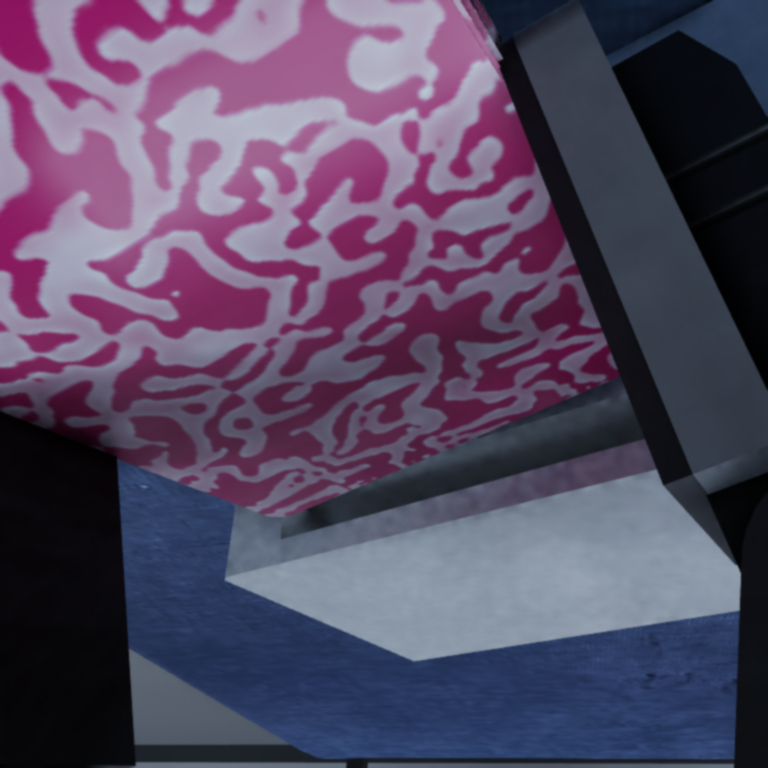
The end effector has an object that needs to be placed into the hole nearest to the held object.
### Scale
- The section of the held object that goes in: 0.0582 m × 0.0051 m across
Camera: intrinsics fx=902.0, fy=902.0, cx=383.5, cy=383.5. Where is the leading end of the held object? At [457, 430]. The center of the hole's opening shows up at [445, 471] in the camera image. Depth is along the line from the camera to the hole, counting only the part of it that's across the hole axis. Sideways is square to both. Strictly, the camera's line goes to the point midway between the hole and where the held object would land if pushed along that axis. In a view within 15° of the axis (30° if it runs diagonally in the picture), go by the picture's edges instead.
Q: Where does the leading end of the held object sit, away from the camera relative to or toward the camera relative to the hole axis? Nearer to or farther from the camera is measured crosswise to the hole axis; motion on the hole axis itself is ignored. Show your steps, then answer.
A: Leading end at [457, 430], hole at [445, 471]
Gap along the axis ≈ 4.6 mm
Pushed straight in, it lands at [476, 445]
Its miss has a component of 10.4 px toward the camera
Scale that way ≈ 5.57 px/mm
Offset = 10.4 / 5.57 = 1.9 mm
=> Toward
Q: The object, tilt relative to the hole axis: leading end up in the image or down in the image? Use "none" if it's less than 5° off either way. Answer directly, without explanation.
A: none
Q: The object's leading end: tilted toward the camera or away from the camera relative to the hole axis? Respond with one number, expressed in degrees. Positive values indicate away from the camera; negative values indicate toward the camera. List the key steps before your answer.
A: Leading end at [457, 430]
50 mm back along its center line: [213, 251]
If it were straight, that would be at [164, 207]
The difference has a component of 53.0 px toward the camera
At about 5.05 px/mm, that's 53.0 / 5.05 = 10.5 mm
Its rear end leans asin(10.5 / 50) = 12° that way, so its leading end points away from the camera
=> 12
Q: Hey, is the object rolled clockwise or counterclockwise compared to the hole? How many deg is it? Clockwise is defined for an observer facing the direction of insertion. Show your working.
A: Across its leading end, its midline runs from [282, 504] to [664, 343]
Matched to the hole, that would run from [280, 471] to [674, 380]
So it's rolled about 10° counterclockwise
=> 10° counterclockwise
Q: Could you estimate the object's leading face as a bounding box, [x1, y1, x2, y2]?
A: [281, 326, 671, 519]
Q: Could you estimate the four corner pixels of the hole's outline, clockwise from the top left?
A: [283, 496], [655, 384], [662, 436], [278, 539]
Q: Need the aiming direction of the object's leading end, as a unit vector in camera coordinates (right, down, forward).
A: [0.48, 0.35, 0.80]
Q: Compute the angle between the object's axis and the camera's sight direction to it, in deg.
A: 31
